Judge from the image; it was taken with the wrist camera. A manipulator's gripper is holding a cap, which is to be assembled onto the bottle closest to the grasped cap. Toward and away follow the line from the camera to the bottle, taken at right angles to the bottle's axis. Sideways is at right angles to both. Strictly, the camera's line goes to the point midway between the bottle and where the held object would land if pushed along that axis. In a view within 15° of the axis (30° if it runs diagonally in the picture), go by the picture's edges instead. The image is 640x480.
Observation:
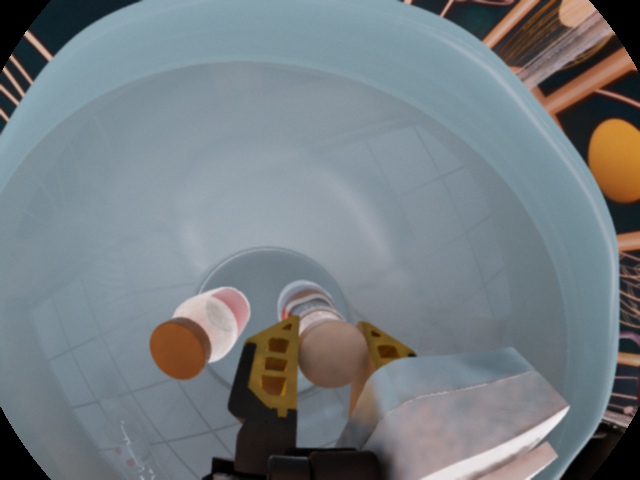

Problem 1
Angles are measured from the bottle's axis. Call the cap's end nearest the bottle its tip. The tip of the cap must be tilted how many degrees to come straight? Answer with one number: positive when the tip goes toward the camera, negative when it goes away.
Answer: +6.7°

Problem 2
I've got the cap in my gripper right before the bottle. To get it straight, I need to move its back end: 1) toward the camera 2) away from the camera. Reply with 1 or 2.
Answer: 2
